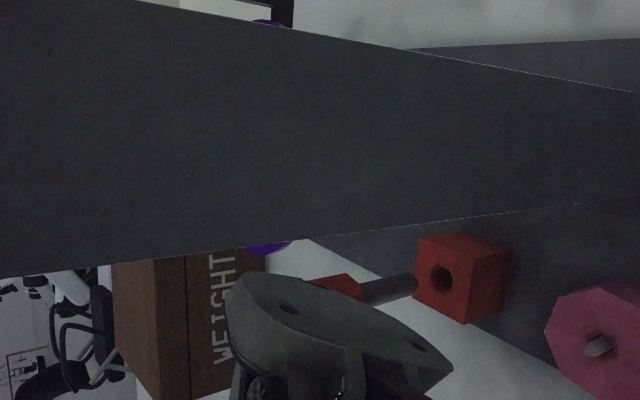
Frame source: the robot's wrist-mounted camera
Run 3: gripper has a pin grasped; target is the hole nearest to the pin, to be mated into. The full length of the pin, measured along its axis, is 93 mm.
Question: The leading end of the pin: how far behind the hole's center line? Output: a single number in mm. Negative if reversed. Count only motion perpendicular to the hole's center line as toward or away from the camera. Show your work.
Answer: Leading end at (412, 282), hole at (440, 279)
Gap along the axis ≈ 16.4 mm
Pushed straight in, it lands at (436, 277)
Its miss has a component of 3.3 px away from the viewer
Scale that way ≈ 1.61 px/mm
Offset = 3.3 / 1.61 = 2.0 mm
Answer: 2.0

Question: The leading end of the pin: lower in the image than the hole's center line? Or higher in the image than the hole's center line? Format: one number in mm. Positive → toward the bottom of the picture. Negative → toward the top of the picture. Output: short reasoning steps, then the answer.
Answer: Leading end at (412, 282), hole at (440, 279)
Gap along the axis ≈ 16.4 mm
Pushed straight in, it lands at (436, 277)
Its miss has a component of 3.5 px toward the top of the picture
Scale that way ≈ 2.18 px/mm
Offset = 3.5 / 2.18 = 1.6 mm
Answer: -1.6

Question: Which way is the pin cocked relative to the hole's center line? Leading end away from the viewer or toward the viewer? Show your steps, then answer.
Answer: If it were straight, the pin would be seen about 45° from end-on
It's seen about 32° from end-on
Its back end leans 45 - 32 = 13° toward the viewer, so its leading end points away from the viewer
Answer: Away
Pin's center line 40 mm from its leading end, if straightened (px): (343, 299)
